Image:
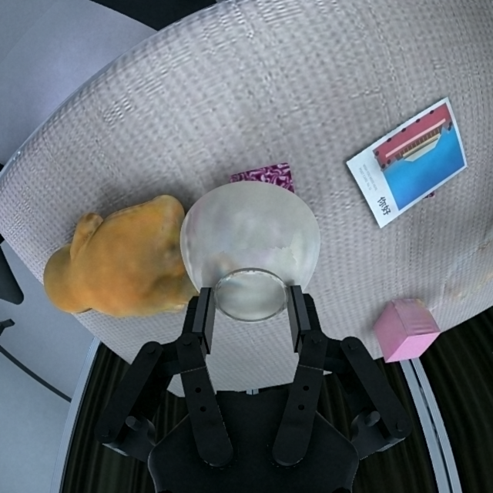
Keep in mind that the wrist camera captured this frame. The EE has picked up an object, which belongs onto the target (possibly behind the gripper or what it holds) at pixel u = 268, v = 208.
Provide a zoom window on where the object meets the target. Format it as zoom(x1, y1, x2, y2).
zoom(140, 130, 370, 360)
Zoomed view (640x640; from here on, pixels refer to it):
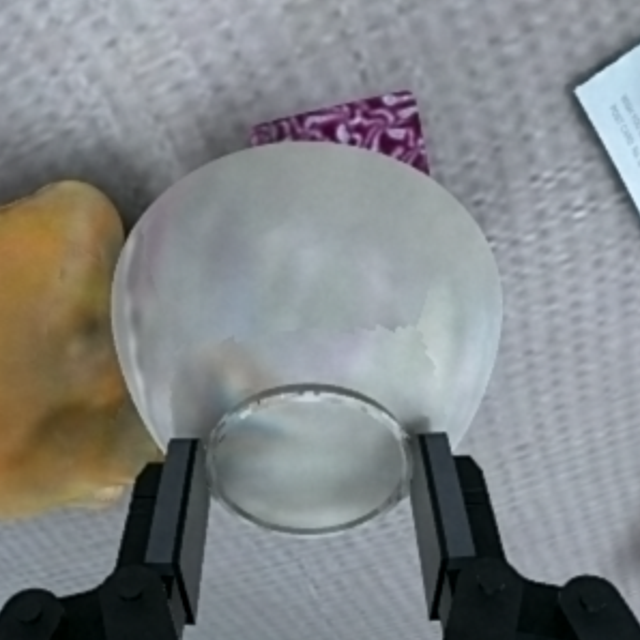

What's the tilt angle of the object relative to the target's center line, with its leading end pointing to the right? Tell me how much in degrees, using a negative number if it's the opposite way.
-0.2

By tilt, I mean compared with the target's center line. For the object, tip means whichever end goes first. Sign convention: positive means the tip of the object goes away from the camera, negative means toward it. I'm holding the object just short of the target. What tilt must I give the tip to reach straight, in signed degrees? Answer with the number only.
-1.5

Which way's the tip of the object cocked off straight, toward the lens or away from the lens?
Away

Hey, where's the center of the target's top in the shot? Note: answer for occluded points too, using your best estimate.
(357, 217)

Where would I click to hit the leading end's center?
(306, 325)

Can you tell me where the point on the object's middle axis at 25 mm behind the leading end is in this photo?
(307, 378)

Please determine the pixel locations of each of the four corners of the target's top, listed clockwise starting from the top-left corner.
(246, 126), (414, 88), (451, 298), (308, 328)

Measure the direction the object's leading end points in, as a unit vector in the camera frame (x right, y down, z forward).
[0.00, -0.56, 0.83]

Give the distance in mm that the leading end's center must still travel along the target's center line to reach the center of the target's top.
62.6 mm

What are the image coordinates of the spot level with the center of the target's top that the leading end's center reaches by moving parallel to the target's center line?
(305, 227)

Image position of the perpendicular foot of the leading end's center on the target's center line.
(371, 314)
